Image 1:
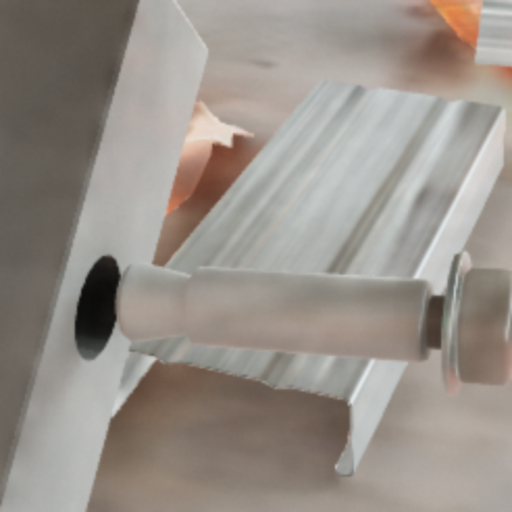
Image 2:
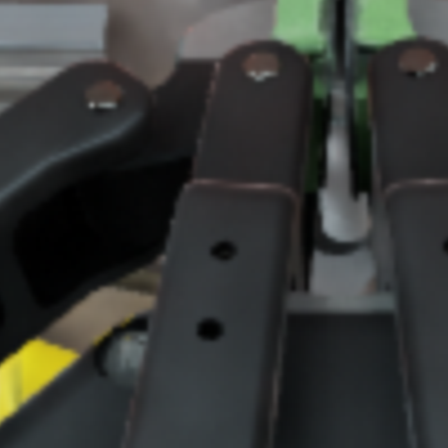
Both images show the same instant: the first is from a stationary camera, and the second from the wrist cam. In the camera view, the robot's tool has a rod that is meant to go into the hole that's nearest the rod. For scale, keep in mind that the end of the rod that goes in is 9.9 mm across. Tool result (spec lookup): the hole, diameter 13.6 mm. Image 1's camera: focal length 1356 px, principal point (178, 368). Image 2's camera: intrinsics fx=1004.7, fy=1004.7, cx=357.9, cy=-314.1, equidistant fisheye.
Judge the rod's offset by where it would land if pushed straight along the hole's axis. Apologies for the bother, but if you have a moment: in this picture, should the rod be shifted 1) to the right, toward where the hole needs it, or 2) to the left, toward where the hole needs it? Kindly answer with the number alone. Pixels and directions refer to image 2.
2

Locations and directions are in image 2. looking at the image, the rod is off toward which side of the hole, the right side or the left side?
the right side

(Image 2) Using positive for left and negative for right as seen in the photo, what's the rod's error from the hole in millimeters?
-2.0 mm

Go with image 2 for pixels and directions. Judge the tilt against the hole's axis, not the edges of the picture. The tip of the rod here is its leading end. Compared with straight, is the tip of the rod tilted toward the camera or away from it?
The tip is tilted 6.9° away from the camera.

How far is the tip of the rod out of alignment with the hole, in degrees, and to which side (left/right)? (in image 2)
2.9 degrees, right

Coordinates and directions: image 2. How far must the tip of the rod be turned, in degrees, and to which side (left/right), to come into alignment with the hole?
2.9 degrees, left

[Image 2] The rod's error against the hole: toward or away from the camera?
Toward

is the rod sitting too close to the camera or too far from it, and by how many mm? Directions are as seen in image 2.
too close to the camera, 2.4 mm
